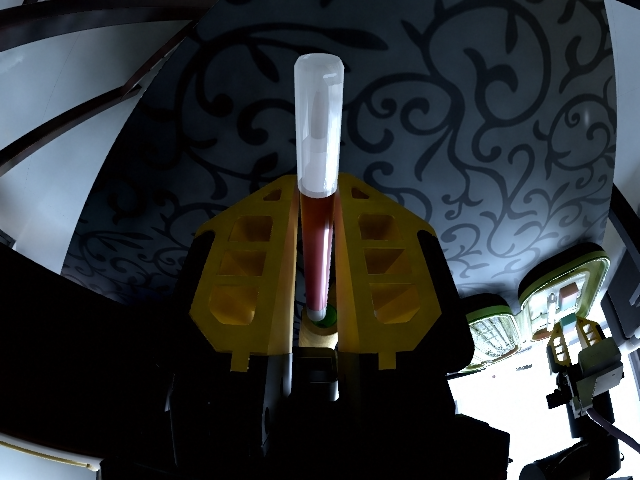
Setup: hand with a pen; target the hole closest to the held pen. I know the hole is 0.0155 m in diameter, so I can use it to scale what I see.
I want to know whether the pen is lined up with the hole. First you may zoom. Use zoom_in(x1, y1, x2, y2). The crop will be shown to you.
zoom_in(260, 250, 360, 350)
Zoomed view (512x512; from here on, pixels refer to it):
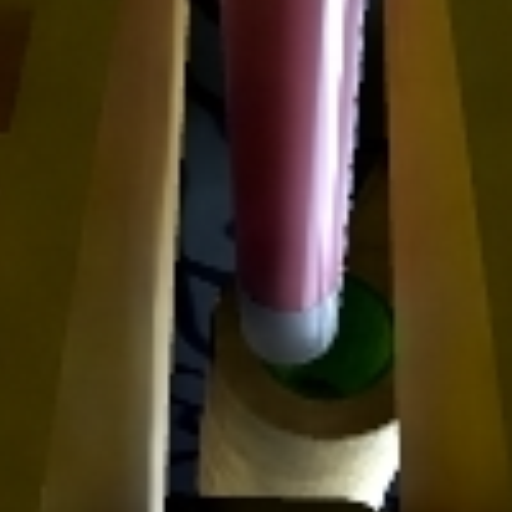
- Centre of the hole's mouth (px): (326, 333)
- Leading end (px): (288, 325)
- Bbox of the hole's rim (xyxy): [262, 276, 391, 393]
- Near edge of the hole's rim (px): (314, 392)
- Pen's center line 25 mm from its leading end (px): (289, 225)
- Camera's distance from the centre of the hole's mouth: 18.2 cm
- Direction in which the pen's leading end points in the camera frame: [-0.01, 0.62, 0.78]
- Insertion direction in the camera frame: [-0.09, 0.63, 0.77]
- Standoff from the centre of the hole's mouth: 2.1 mm
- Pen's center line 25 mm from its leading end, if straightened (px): (308, 223)
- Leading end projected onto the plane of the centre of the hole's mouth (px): (287, 332)

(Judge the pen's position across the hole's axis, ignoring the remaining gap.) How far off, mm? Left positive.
4.6 mm

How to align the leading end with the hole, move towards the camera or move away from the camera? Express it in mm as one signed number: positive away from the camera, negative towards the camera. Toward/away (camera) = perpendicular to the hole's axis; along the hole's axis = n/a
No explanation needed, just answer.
+1.0

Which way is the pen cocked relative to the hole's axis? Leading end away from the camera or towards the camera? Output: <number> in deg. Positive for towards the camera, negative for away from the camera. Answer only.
-1

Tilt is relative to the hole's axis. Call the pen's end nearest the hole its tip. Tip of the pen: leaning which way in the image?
Right

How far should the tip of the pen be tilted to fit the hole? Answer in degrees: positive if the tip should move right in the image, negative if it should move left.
-4°
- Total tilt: 4°
